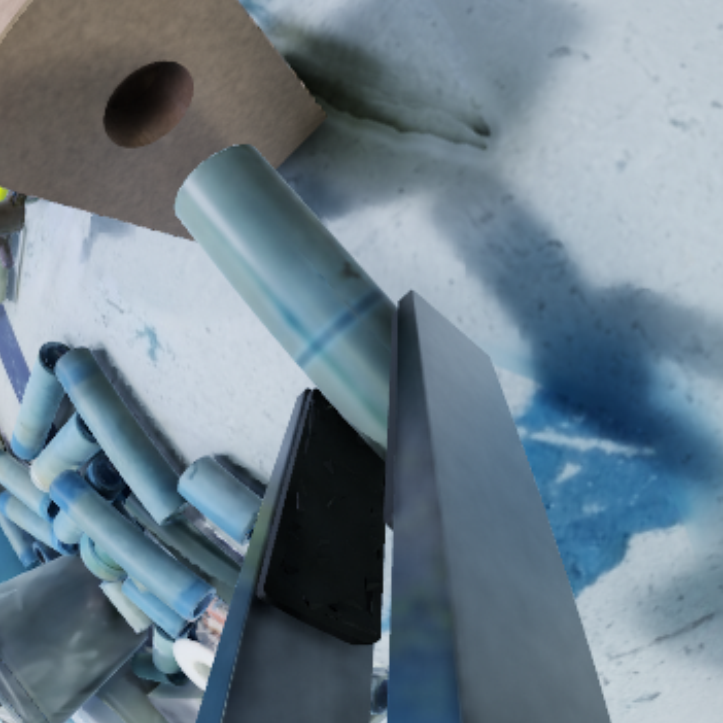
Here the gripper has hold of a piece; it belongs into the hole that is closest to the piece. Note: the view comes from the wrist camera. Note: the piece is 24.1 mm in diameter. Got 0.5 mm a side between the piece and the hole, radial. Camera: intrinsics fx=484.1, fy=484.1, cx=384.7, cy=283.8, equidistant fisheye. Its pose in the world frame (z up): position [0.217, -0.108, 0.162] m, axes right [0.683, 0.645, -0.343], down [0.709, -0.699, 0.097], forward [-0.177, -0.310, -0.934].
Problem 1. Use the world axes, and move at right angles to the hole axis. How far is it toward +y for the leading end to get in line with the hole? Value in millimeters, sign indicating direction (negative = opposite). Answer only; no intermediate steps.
3.4
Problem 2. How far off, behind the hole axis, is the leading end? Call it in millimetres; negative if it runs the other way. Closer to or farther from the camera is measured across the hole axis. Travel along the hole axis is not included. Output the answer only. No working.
8.7
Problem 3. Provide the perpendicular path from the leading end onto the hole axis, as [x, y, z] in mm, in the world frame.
[0.0, 3.4, 8.0]
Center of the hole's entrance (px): [150, 106]
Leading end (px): [216, 182]
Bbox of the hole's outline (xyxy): [103, 61, 193, 147]
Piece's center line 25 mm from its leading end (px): [281, 260]
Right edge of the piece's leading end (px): [256, 148]
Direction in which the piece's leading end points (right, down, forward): [-0.67, -0.74, 0.08]
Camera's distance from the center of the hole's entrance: 12.5 cm
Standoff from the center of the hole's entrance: 25.0 mm
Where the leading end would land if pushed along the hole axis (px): [165, 122]
